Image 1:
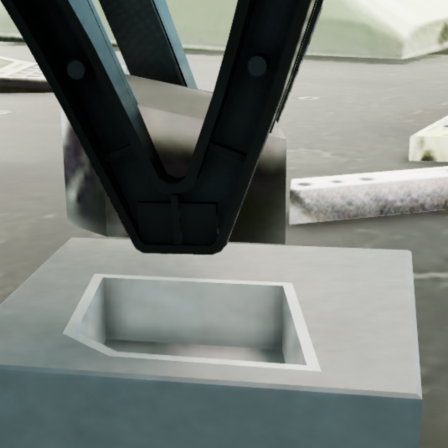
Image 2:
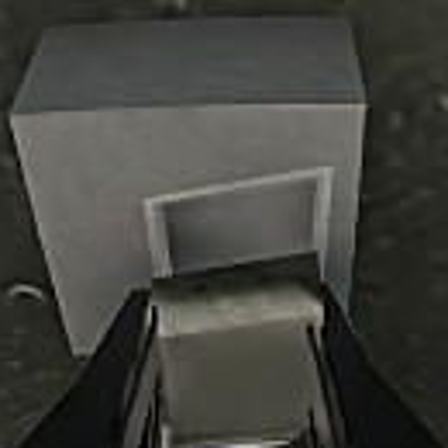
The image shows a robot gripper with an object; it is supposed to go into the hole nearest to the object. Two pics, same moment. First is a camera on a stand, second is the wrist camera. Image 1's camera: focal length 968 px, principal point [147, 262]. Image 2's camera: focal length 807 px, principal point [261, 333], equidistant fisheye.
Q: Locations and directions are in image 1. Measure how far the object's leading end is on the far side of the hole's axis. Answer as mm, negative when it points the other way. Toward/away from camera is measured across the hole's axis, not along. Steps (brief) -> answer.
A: Image 1: leading end at [178, 211], hole at [192, 315]
Image 2: leading end at [236, 320], hole at [239, 251]
Let g be the gap along the axis, d the offset away from image 1's camera, and s the offset to the right in image 1
s ≈ -2.0 mm
In image 1 it looks 17.8 mm out along the axis: 0.93 g + 0.36 d = 17.8
In image 2 it looks -0.3 mm across the axis (right is positive): -0.97 d - 0.24 s = -0.3
Solving: g = 18.8 mm, d = 0.8 mm
=> 0.8

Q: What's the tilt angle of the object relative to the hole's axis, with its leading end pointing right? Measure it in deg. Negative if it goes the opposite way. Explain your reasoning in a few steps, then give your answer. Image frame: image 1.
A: Leading end at [178, 211]
20 mm back along its center line: [175, 94]
If it were straight, that would be at [175, 94]
The difference has a component of 0.0 px left
At about 6.07 px/mm, that's 0.0 / 6.07 = 0.0 mm
Its back end leans asin(0.0 / 20) = 0° that way
=> 0

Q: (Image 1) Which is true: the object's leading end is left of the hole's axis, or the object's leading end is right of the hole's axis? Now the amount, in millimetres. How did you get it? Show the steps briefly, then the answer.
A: Leading end at [178, 211], hole at [192, 315]
Gap along the axis ≈ 18.8 mm
Pushed straight in, it lands at [180, 314]
Its miss has a component of 11.4 px left
Scale that way ≈ 5.66 px/mm
Offset = 11.4 / 5.66 = 2.0 mm
=> 2.0 mm left
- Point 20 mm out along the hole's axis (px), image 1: [190, 205]
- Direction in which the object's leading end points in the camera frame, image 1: [0.03, 0.95, 0.31]
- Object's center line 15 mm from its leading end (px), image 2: [235, 377]
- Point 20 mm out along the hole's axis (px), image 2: [238, 318]
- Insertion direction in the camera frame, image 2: [-0.01, -0.76, 0.65]
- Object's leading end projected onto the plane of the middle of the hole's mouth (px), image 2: [237, 258]

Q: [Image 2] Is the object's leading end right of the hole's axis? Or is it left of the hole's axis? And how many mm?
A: 0.3 mm left
